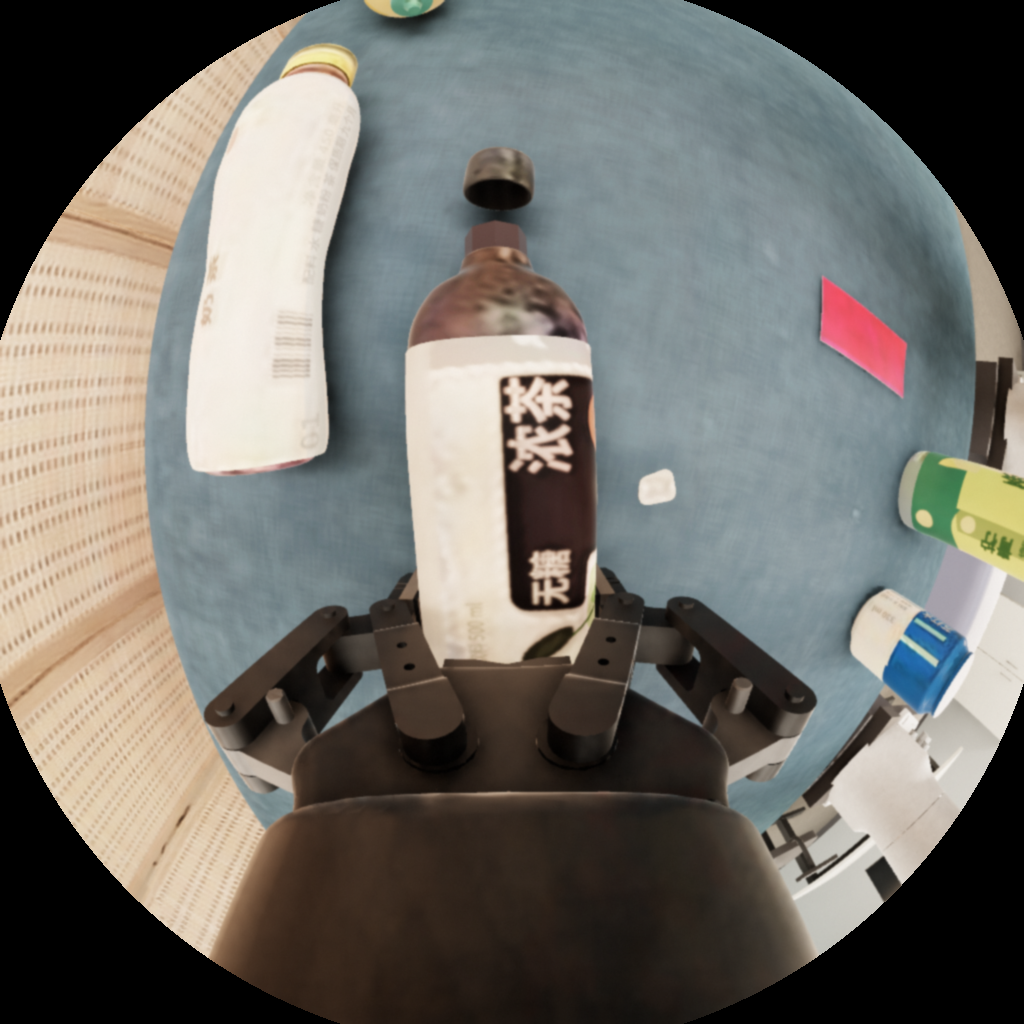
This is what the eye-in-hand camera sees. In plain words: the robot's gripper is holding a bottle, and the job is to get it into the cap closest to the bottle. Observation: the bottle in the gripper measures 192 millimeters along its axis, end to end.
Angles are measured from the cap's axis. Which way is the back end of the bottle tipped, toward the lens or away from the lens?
Toward the lens
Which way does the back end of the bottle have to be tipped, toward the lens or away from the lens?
Away from the lens
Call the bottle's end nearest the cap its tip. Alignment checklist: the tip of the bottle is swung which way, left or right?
left
